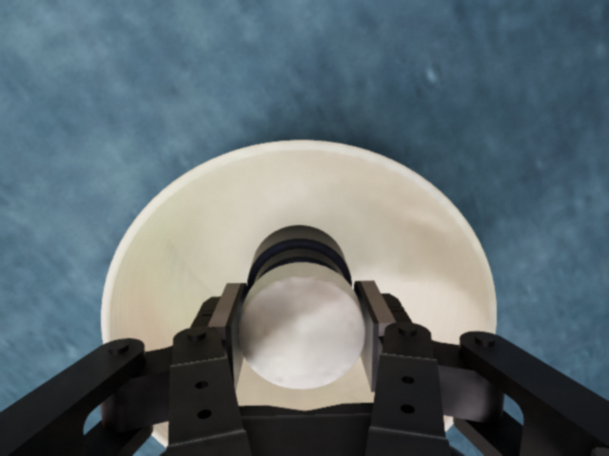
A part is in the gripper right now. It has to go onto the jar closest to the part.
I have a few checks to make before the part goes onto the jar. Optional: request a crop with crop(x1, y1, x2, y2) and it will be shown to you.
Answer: crop(200, 210, 400, 410)
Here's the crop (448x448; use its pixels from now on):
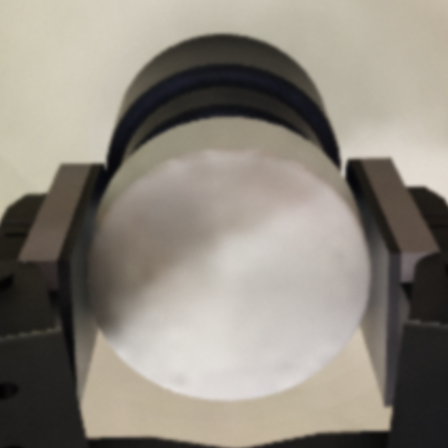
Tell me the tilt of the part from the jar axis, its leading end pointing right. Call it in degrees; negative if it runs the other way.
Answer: 0
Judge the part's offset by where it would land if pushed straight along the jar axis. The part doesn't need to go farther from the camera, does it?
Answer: No, it doesn't.
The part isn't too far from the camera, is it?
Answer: Yes, it is.
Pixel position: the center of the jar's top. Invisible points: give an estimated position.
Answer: (225, 211)
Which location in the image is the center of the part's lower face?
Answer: (228, 238)
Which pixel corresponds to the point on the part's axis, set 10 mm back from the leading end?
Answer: (229, 272)
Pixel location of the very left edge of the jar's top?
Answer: (116, 216)
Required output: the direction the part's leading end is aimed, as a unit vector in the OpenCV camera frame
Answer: [-0.03, -0.29, 0.96]
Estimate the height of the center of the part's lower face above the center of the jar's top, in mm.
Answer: 5.6
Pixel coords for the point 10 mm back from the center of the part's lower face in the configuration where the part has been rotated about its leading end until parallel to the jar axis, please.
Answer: (229, 272)
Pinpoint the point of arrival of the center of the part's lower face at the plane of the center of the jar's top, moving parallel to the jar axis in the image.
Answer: (227, 220)
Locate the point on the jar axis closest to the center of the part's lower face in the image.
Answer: (226, 228)
